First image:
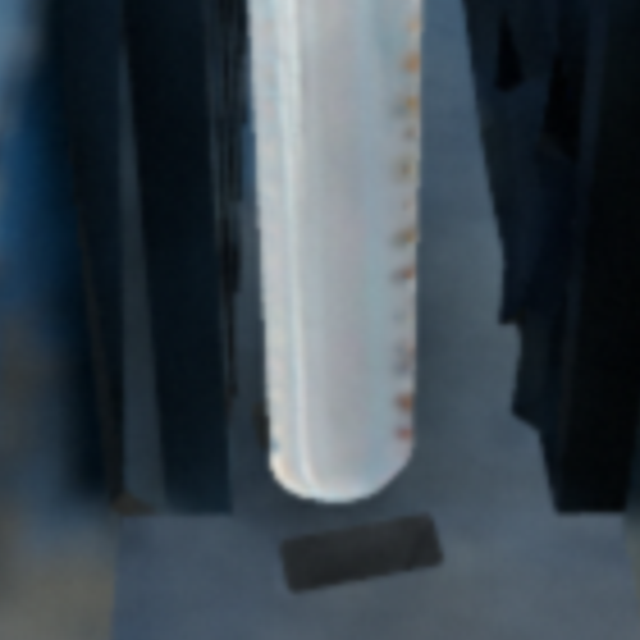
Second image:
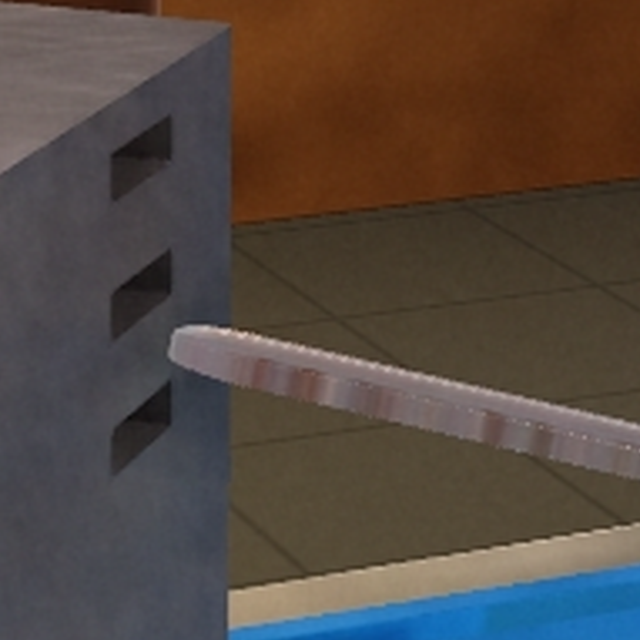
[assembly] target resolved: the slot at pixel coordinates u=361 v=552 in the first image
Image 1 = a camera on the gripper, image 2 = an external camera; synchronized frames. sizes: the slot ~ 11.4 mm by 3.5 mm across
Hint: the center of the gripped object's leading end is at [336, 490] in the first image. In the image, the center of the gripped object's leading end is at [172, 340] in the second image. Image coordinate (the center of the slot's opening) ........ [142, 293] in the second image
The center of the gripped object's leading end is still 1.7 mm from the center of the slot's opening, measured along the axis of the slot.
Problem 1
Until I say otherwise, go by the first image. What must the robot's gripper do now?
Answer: Tilt the gripped object's back end 10° right and 4° toward the camera, pivoting on its leading end. Twist it 11° counterclockwise, as seen from its back end. Shift the gripped object 3 mm right and 2 mm toward the camera. Then guide it straight in.
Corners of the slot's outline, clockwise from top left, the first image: [277, 540], [430, 512], [445, 563], [288, 594]
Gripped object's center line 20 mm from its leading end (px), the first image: [334, 296]
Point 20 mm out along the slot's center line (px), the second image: [421, 328]
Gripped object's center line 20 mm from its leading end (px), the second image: [455, 407]
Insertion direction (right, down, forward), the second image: [-0.92, -0.07, 0.38]
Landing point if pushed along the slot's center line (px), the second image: [148, 337]
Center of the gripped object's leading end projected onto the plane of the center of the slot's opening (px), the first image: [333, 502]
